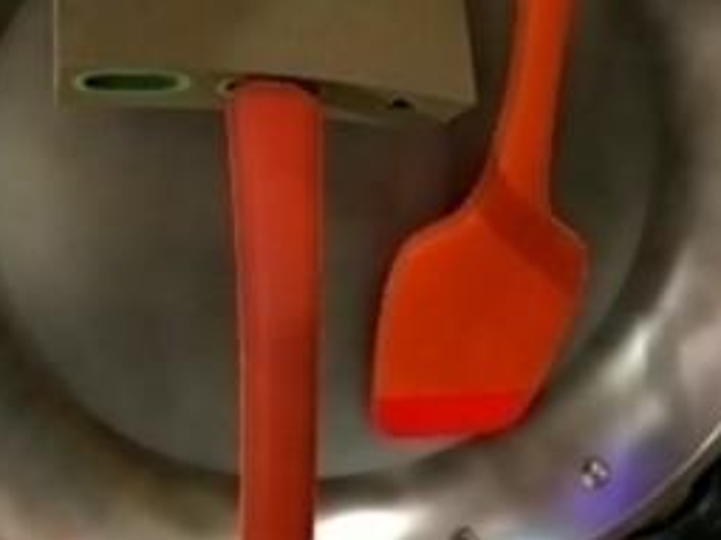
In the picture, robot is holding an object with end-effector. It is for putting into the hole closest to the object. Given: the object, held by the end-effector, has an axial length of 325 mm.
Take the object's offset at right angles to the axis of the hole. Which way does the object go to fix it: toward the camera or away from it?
Away from the camera, 7.5 mm.

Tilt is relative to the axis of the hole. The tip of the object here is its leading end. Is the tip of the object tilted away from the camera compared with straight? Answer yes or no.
yes

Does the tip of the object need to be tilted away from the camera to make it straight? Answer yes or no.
no
